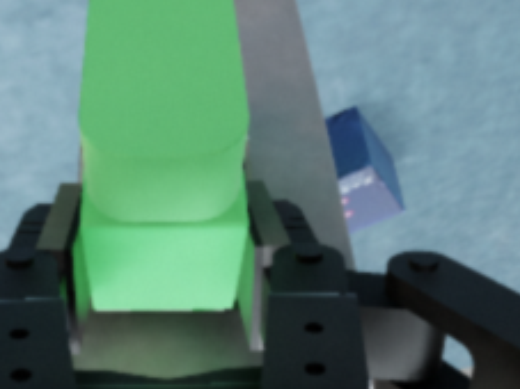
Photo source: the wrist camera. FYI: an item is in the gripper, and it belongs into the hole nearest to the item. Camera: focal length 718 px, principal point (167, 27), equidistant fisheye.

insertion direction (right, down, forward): [-0.01, 0.73, 0.69]
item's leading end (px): (161, 197)
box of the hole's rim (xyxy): [129, 101, 269, 312]
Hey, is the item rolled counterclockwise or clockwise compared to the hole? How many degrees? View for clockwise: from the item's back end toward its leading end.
clockwise, 1°
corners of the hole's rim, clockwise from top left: (129, 104), (243, 101), (269, 307), (129, 312)
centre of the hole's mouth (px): (192, 197)
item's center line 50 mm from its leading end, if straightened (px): (162, 56)
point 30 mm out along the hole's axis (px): (198, 124)
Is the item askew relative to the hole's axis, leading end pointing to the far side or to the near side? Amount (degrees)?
near side, 1°
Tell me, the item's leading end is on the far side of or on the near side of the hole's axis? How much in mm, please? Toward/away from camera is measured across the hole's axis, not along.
near side, 4 mm
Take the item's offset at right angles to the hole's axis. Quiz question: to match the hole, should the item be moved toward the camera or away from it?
Away from it
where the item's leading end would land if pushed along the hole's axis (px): (161, 207)
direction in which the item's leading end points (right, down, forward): [-0.02, 0.74, 0.67]
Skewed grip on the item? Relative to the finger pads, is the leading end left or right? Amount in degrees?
left, 1°
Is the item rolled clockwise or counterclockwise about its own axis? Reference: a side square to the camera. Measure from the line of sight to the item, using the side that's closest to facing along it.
counterclockwise
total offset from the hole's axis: 9 mm
